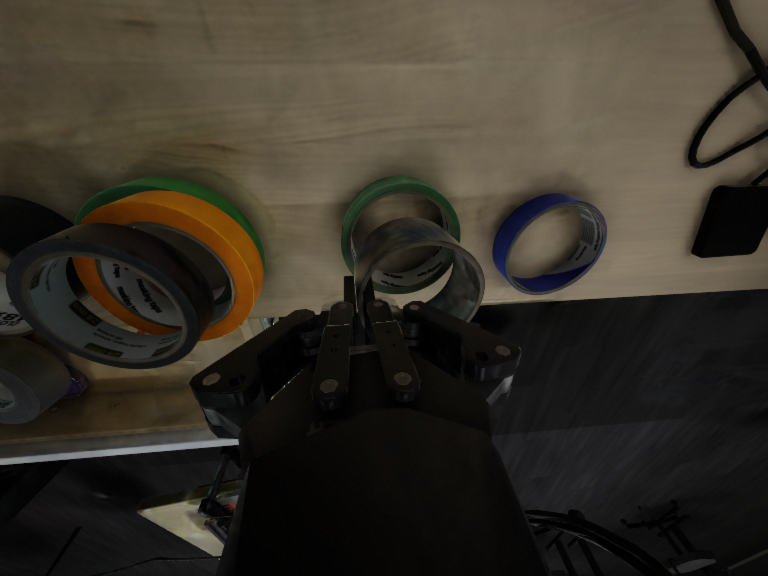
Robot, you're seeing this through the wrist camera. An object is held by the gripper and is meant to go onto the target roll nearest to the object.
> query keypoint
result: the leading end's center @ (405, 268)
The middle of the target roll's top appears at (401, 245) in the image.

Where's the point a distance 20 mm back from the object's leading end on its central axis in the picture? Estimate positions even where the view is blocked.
(411, 280)

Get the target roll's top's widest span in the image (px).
122

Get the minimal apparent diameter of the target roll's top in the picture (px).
110

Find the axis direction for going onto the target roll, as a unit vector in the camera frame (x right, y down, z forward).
[-0.08, -0.53, 0.84]

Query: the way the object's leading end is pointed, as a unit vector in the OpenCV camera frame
[-0.14, -0.49, 0.86]

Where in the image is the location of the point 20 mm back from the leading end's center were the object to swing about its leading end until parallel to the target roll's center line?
(409, 281)

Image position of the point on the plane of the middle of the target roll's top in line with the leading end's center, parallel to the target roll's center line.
(403, 264)

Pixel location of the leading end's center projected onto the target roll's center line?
(402, 248)

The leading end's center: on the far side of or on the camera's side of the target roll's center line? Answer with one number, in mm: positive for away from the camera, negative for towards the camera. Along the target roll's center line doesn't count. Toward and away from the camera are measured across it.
16.1

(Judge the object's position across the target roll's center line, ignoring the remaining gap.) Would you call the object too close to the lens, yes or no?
No

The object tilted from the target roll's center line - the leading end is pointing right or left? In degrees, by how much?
3.9 deg left
